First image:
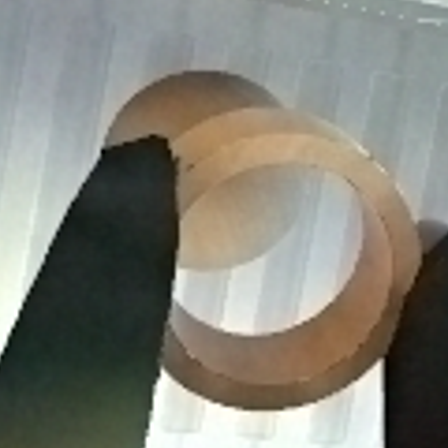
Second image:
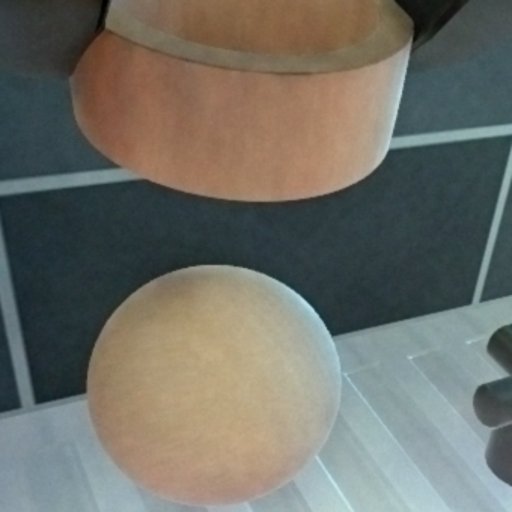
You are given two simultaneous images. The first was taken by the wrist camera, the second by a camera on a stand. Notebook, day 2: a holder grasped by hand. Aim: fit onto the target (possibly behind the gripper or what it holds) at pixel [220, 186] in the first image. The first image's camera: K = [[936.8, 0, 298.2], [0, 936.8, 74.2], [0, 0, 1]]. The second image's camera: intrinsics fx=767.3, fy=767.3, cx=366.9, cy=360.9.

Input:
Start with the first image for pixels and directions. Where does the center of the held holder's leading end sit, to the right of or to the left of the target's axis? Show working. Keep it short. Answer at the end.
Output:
Leading end at (261, 236), target at (220, 186)
Gap along the axis ≈ 28.1 mm
Pushed straight on, it lands at (230, 199)
Its miss has a component of 9.5 px to the right
Scale that way ≈ 5.44 px/mm
Offset = 9.5 / 5.44 = 1.7 mm
Answer: right
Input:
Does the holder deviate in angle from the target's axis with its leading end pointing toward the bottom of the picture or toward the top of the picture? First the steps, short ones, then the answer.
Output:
Leading end at (261, 236)
10 mm back along its center line: (272, 261)
If it were straight, that would be at (275, 253)
The difference has a component of 8.1 px toward the bottom of the picture
At about 6.87 px/mm, that's 8.1 / 6.87 = 1.2 mm
Its rear end leans asin(1.2 / 10) = 7° that way, so its leading end points toward the top of the picture
Answer: up
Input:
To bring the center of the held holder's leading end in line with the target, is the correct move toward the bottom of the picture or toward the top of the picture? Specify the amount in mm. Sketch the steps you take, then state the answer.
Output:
Leading end at (261, 236), target at (220, 186)
Gap along the axis ≈ 28.1 mm
Pushed straight on, it lands at (230, 199)
Its miss has a component of 13.9 px toward the bottom of the picture
Scale that way ≈ 5.43 px/mm
Offset = 13.9 / 5.43 = 2.6 mm
Answer: up, 2.6 mm
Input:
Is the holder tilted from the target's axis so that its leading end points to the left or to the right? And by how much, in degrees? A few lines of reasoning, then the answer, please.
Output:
Leading end at (261, 236)
10 mm back along its center line: (272, 261)
If it were straight, that would be at (275, 253)
The difference has a component of 2.4 px to the left
At about 6.85 px/mm, that's 2.4 / 6.85 = 0.4 mm
Its rear end leans asin(0.4 / 10) = 2° that way, so its leading end points to the right
Answer: right, 2°
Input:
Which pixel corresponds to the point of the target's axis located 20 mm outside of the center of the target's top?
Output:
(240, 209)
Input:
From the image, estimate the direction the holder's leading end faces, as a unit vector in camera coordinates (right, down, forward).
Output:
[-0.20, -0.19, 0.96]
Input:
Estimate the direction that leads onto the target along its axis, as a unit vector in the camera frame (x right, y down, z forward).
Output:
[-0.24, -0.07, 0.97]
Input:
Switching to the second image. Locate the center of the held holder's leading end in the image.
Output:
(238, 112)
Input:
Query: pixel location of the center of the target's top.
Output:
(215, 284)
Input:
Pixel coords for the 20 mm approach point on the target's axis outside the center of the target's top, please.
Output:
(216, 164)
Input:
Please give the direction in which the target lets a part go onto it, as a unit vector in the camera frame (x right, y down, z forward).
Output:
[-0.12, 0.78, 0.62]
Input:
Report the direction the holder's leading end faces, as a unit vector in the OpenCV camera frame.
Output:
[-0.17, 0.70, 0.70]
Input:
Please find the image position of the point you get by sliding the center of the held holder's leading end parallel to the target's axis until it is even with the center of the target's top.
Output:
(234, 289)
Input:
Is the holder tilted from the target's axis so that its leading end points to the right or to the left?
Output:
left
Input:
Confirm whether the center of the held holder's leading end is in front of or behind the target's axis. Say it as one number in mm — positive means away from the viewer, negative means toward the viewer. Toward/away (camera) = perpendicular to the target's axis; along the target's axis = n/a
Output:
-1.2
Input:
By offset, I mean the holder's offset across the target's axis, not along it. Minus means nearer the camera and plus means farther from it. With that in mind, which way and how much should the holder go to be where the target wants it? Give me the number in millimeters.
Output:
+1.2 mm
